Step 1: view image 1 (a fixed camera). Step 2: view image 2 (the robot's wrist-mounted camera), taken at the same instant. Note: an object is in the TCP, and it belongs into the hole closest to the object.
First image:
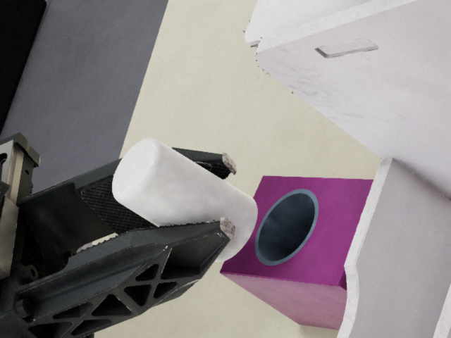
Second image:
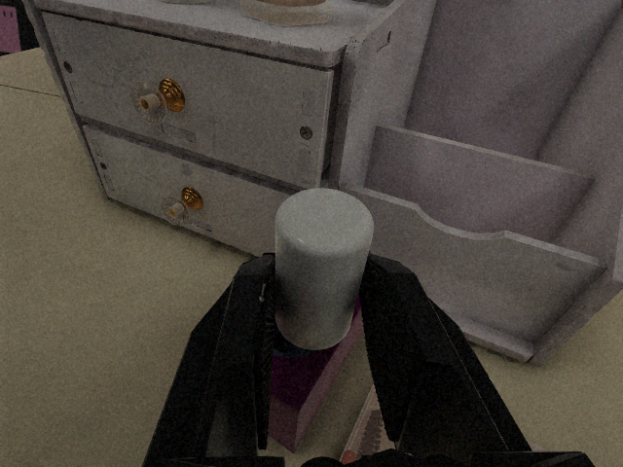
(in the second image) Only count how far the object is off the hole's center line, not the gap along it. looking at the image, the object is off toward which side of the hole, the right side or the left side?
the right side

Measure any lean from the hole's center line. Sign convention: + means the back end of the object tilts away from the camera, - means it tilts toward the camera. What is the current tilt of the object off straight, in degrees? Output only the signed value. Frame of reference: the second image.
-3

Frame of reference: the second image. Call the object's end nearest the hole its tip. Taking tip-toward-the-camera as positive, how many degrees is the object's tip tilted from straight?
-3 degrees

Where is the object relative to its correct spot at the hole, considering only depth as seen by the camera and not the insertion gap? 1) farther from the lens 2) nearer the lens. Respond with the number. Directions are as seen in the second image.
2
